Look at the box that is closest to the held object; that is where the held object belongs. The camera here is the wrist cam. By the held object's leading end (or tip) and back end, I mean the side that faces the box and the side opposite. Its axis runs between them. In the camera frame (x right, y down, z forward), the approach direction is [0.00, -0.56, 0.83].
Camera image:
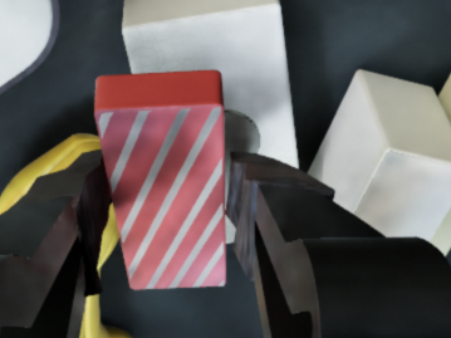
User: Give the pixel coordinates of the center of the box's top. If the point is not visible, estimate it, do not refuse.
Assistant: [222, 143]
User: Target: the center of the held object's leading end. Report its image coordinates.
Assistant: [169, 177]
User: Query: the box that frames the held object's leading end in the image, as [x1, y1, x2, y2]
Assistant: [94, 67, 224, 258]
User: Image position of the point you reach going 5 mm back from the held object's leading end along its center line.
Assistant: [169, 196]
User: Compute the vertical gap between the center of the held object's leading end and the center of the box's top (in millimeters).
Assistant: 13
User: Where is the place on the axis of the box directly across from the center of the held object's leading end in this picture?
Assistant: [225, 176]
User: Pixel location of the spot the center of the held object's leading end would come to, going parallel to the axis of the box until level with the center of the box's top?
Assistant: [168, 145]
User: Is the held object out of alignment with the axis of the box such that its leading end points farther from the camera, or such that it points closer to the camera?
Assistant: Closer
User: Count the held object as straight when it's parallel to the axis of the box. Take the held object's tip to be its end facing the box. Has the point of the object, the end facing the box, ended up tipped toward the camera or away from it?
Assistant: Toward the camera
